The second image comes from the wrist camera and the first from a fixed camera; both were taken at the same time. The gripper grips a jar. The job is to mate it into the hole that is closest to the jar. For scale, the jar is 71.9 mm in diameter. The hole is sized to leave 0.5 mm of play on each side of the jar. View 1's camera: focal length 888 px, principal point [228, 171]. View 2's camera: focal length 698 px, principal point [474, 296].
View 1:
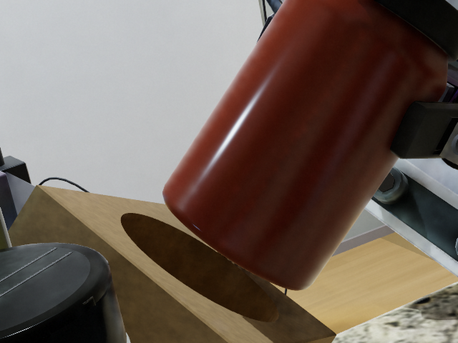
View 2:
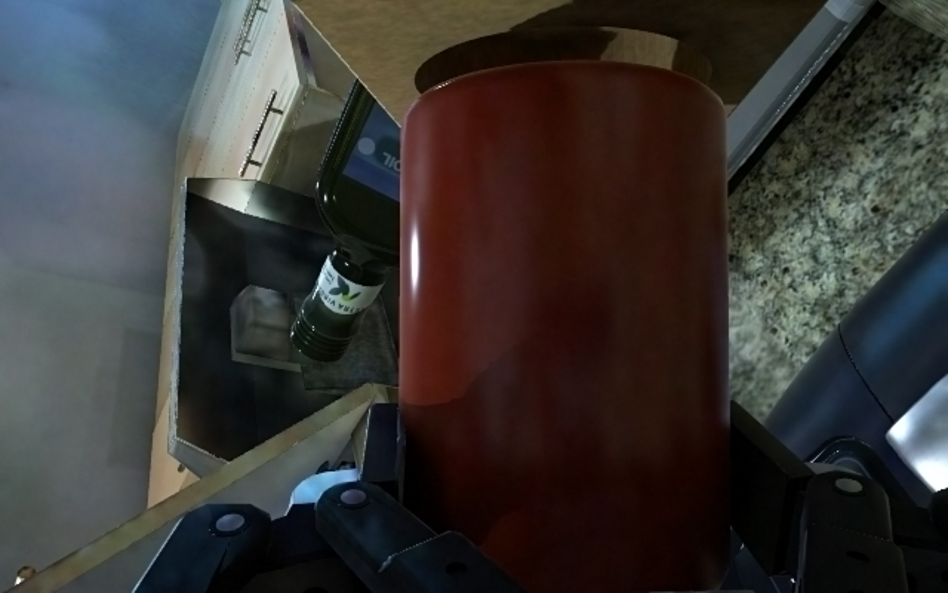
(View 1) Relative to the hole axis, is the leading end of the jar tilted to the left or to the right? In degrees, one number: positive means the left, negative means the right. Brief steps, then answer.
Leading end at [232, 242]
50 mm back along its center line: [300, 140]
If it were straight, that would be at [299, 140]
The difference has a component of 1.0 px to the right
At about 2.5 px/mm, that's 1.0 / 2.5 = 0.4 mm
Its back end leans asin(0.4 / 50) = 0° that way
Final answer: 0
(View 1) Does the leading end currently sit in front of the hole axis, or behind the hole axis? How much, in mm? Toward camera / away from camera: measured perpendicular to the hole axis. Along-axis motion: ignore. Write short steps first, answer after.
View 1: leading end at [232, 242], hole at [200, 265]
View 2: leading end at [559, 111], hole at [559, 85]
Let g be the gap along the axis, d the offset away from view 1's camera, and s the offset to the right in view 1
s ≈ 5.7 mm
In view 1 it looks 14.7 mm out along the axis: 0.97 g + 0.24 d = 14.7
In view 2 it looks 5.8 mm out along the axis: 0.95 g - 0.29 d - 0.11 s = 5.8
Solving: g = 11.4 mm, d = 15.2 mm
Final answer: Behind, 15.2 mm
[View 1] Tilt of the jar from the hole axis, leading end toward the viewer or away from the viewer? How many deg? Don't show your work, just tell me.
0 deg
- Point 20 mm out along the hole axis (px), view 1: [228, 223]
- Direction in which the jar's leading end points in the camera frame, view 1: [-0.55, 0.83, 0.13]
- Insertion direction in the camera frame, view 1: [-0.54, 0.83, 0.13]
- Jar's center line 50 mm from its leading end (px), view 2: [559, 330]
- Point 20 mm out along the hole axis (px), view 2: [559, 164]
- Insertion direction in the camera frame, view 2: [0.01, -1.00, 0.02]
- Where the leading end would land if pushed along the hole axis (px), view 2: [559, 62]
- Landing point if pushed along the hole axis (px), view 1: [217, 265]
